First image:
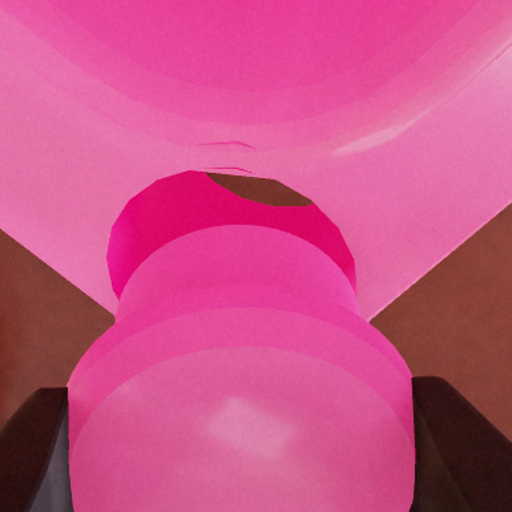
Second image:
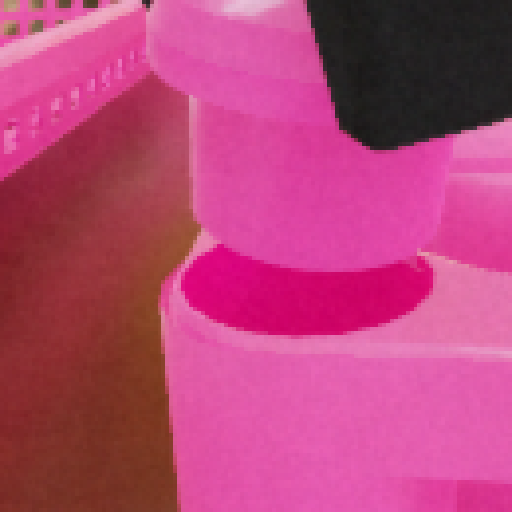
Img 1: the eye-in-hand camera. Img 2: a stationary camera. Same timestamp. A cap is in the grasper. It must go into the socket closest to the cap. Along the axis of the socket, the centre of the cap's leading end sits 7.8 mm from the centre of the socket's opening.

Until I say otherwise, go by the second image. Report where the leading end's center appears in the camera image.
[314, 204]
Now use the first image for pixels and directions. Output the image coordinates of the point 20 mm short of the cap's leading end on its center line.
[242, 484]
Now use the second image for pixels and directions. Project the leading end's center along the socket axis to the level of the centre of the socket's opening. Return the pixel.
[317, 283]
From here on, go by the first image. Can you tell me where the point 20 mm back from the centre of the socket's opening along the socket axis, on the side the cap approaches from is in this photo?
[188, 410]
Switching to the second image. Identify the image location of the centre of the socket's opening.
[306, 276]
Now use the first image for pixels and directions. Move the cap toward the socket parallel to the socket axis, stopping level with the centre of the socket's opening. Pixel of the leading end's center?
[251, 277]
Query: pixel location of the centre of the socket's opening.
[230, 273]
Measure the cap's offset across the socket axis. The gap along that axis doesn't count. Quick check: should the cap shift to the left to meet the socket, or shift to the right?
It should shift to the left.
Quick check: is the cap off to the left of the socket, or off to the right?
It's off to the right.
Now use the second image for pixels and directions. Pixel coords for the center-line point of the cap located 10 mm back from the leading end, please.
[323, 100]
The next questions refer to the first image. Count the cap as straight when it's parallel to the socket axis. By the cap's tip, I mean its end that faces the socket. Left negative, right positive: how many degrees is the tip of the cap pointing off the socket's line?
-11°
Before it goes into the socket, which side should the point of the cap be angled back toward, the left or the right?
It should be angled back toward the right.
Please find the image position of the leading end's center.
[237, 326]
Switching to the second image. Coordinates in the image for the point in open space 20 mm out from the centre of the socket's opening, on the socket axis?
[298, 66]
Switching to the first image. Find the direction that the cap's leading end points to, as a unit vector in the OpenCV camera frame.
[-0.01, -0.49, 0.87]
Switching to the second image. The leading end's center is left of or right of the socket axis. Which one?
Right
